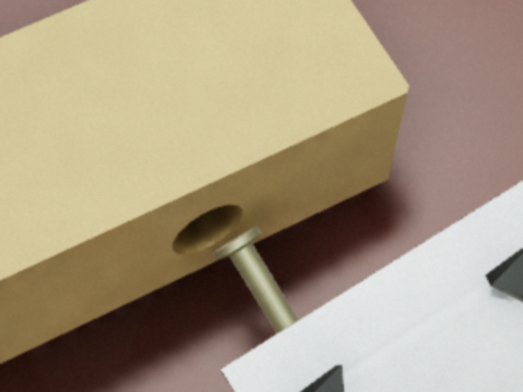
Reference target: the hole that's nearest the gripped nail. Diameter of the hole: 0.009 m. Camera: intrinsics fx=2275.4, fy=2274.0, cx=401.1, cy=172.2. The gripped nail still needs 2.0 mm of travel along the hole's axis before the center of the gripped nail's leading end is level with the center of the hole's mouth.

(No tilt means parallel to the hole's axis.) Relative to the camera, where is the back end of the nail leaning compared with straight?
Away from the camera
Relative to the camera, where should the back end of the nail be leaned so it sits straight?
Toward the camera
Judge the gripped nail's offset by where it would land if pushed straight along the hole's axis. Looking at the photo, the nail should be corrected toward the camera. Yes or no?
Yes
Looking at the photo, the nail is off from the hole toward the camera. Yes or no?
No
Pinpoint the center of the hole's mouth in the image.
(207, 229)
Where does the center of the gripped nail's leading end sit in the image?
(234, 239)
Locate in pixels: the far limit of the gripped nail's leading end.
(234, 239)
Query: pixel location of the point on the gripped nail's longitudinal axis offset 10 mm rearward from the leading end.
(280, 314)
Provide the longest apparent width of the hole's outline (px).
80 px
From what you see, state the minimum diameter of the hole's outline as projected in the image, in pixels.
31 px
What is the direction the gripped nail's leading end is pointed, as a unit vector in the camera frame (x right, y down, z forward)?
[-0.52, -0.85, -0.05]
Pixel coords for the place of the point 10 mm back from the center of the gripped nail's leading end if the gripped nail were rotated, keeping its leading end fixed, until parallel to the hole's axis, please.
(278, 309)
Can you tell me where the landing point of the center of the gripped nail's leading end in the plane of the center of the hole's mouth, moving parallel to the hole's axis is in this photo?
(226, 226)
